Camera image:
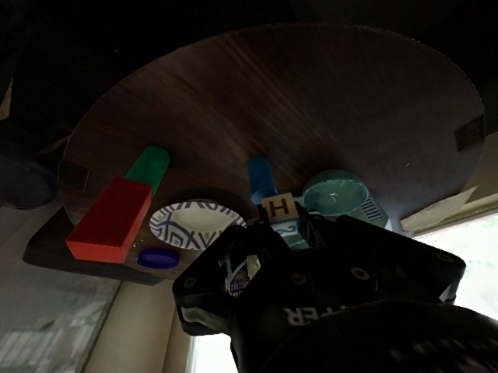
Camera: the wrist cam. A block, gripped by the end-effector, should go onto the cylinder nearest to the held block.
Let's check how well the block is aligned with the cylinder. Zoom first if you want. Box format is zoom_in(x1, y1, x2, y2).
zoom_in(210, 170, 310, 270)
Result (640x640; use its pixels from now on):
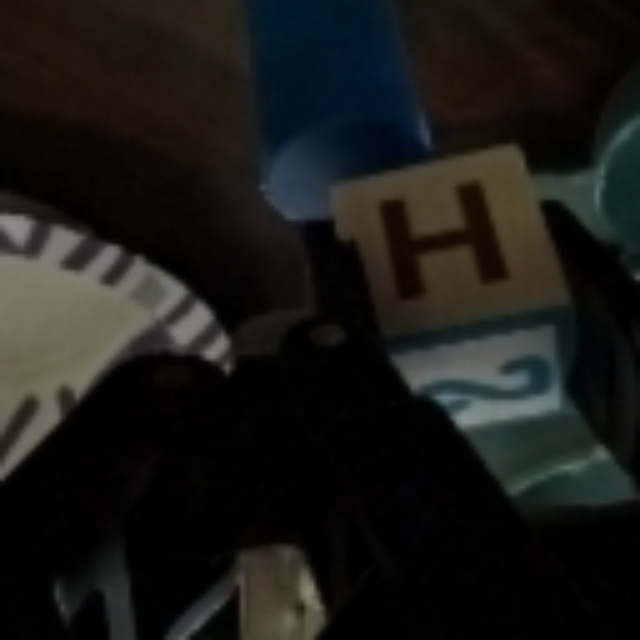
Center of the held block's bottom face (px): (432, 217)
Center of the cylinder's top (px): (348, 177)
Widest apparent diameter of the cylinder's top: 172 px
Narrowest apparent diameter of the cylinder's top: 109 px
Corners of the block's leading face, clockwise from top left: (324, 182), (517, 138), (529, 249), (358, 285)
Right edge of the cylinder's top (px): (434, 159)
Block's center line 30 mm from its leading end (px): (473, 378)
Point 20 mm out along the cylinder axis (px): (367, 275)
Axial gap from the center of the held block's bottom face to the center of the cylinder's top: 8.2 mm
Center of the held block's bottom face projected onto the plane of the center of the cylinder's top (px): (422, 179)
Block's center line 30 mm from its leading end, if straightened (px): (473, 380)
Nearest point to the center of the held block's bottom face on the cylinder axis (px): (356, 215)
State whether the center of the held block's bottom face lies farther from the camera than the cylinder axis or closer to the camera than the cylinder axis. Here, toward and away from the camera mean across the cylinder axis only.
Farther
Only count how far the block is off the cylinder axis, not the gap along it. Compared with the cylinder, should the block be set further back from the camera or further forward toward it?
Further forward
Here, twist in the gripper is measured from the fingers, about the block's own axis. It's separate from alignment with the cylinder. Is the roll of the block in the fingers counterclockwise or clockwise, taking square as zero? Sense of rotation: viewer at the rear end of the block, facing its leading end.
Counterclockwise
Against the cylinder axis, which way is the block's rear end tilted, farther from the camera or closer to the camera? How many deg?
Closer, 1°
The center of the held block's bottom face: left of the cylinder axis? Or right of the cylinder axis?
Right
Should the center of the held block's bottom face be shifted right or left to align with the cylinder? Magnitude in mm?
Left, 12.1 mm
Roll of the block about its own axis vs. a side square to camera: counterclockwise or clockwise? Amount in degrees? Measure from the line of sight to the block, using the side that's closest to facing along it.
Clockwise, 1°
